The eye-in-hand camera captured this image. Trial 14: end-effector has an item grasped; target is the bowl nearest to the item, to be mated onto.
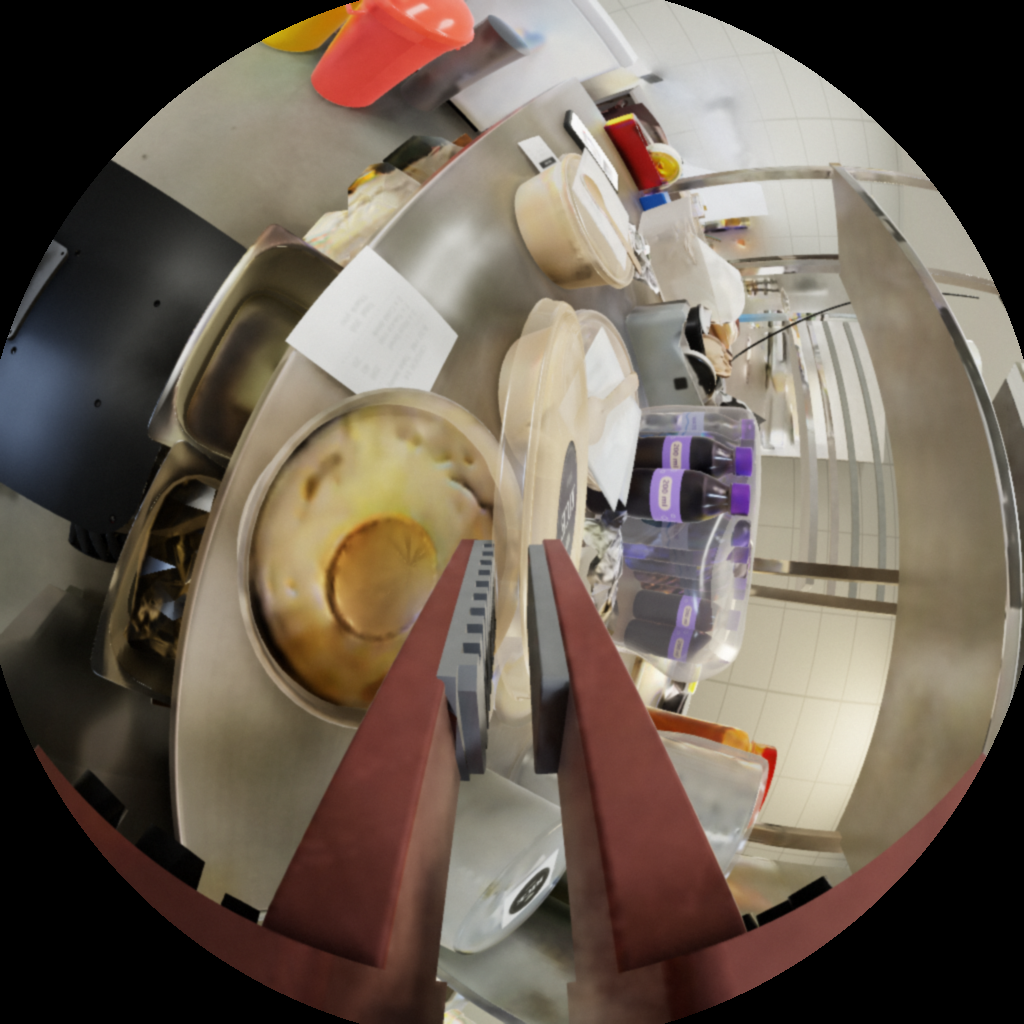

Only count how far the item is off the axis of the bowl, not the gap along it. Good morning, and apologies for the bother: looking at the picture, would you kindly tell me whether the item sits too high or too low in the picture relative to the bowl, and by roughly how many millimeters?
Too high, by 35.3 mm
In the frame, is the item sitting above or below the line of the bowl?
Above
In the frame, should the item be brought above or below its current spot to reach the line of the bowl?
Below
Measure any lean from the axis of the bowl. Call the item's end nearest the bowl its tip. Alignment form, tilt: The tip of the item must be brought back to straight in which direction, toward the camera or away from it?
The tip must be brought back 23° away from the camera.
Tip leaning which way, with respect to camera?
Toward the camera.
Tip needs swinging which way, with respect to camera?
Away from the camera.
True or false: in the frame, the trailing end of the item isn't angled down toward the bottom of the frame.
True
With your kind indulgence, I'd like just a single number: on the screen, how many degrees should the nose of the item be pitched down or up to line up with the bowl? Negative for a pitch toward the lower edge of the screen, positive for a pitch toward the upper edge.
+3°
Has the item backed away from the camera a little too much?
Yes
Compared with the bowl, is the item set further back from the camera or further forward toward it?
Further back
